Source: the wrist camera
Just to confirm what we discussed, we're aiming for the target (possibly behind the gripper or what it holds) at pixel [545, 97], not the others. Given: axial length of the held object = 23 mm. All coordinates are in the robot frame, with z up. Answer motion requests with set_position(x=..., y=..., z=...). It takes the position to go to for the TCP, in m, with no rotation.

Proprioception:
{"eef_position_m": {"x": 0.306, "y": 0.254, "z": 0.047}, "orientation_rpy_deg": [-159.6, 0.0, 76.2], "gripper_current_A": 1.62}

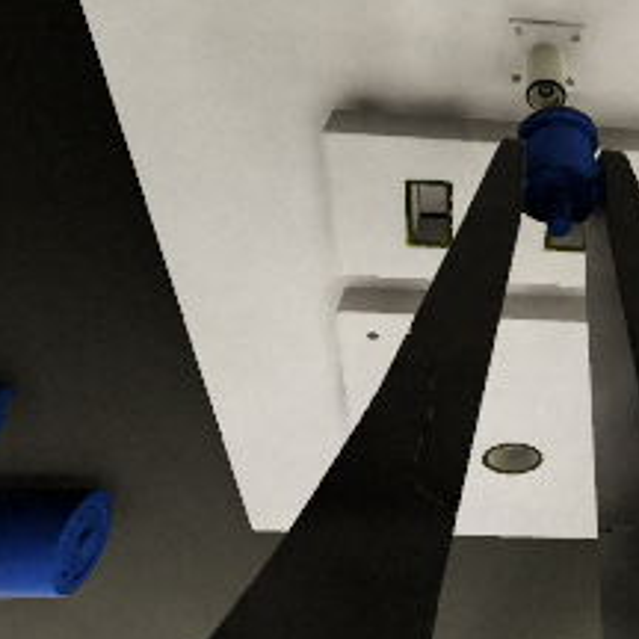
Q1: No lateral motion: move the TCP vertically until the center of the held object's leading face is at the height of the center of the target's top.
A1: set_position(x=0.306, y=0.254, z=0.031)
